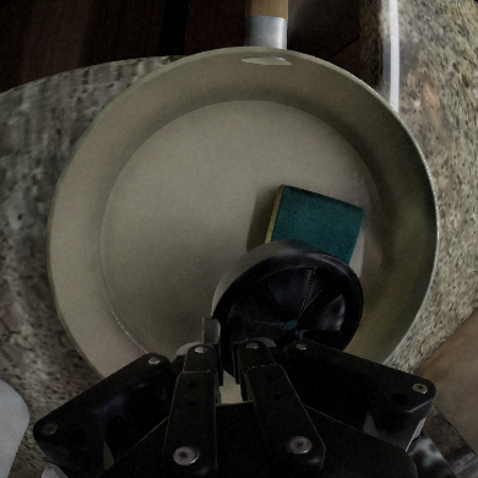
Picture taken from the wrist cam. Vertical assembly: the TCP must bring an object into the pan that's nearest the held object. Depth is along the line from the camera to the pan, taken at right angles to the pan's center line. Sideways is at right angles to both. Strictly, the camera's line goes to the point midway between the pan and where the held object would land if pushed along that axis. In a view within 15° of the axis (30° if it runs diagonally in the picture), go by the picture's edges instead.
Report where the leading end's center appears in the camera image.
x=281, y=303
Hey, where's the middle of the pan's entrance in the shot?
x=267, y=279
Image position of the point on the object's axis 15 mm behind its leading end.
x=289, y=315
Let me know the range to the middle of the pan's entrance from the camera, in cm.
17.5 cm
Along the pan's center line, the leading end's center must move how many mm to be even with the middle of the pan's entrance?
5.0 mm
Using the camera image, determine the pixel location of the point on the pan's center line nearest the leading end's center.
x=268, y=282
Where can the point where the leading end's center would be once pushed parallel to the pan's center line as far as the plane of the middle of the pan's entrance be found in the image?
x=279, y=300
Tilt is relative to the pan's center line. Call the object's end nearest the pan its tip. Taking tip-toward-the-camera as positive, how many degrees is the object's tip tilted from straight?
2 degrees
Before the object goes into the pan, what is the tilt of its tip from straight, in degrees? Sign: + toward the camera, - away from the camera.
+2°
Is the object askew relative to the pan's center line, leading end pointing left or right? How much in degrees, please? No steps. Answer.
1° left
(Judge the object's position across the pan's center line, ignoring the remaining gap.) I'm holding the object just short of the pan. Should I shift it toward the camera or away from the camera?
I should shift it toward the camera.
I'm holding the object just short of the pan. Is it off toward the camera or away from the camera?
It's off away from the camera.
